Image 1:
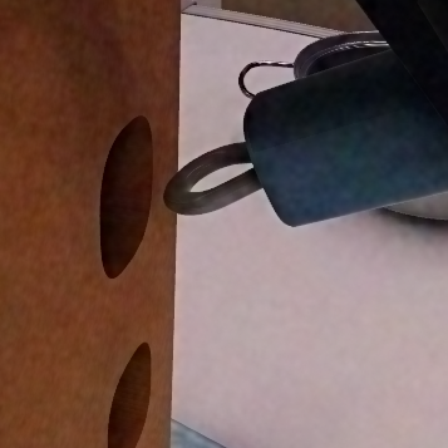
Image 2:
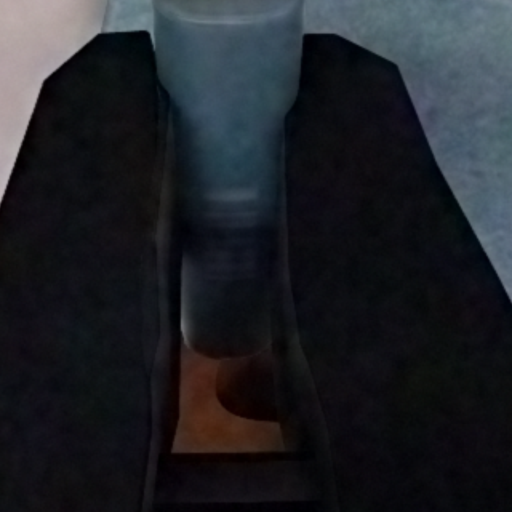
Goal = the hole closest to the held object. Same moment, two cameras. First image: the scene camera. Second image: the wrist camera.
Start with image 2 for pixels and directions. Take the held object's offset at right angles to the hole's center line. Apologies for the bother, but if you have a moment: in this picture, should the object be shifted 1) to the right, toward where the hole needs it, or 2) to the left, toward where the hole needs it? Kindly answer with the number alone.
1
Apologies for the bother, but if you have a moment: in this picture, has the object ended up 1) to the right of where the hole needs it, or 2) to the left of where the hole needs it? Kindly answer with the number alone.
2
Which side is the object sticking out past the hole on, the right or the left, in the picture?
left
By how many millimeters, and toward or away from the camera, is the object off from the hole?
2.1 mm away from the camera.
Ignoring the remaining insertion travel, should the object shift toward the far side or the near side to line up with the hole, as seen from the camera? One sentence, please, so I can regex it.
It should shift toward the near side.
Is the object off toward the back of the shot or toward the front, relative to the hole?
Toward the back
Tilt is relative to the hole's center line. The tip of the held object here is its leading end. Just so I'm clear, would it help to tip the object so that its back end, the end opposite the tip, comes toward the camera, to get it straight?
No
